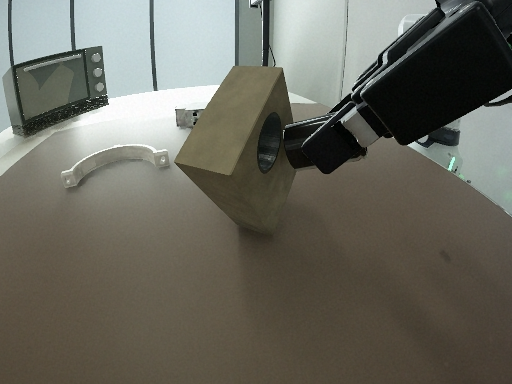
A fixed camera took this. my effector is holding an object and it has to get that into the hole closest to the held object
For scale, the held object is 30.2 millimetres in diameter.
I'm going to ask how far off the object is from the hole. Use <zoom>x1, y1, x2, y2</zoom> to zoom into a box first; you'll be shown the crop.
<zoom>240, 90, 340, 190</zoom>
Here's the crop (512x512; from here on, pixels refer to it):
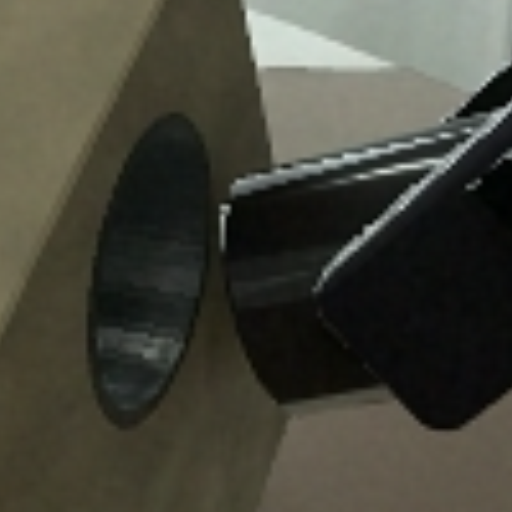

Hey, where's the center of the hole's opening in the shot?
(156, 272)

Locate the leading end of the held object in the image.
(271, 296)

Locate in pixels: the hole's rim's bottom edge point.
(131, 409)

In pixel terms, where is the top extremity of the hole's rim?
(181, 134)

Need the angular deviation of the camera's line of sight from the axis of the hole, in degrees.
70

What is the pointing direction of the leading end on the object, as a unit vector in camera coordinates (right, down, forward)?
[-0.85, 0.14, 0.51]

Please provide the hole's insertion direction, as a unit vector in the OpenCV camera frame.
[-0.90, -0.24, 0.36]

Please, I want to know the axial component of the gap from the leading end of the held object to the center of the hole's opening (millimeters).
8.5

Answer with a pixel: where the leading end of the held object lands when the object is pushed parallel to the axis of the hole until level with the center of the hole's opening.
(206, 283)

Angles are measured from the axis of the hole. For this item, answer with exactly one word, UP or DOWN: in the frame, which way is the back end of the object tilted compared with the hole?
UP

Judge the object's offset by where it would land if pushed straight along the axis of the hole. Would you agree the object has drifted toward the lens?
No

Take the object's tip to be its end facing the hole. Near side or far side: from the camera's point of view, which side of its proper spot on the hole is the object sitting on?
Far side

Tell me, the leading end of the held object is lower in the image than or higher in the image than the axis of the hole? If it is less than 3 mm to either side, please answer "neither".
neither

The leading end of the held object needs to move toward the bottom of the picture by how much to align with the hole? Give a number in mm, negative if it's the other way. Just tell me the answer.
-0.2

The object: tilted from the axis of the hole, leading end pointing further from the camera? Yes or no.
Yes

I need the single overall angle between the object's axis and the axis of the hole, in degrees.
24
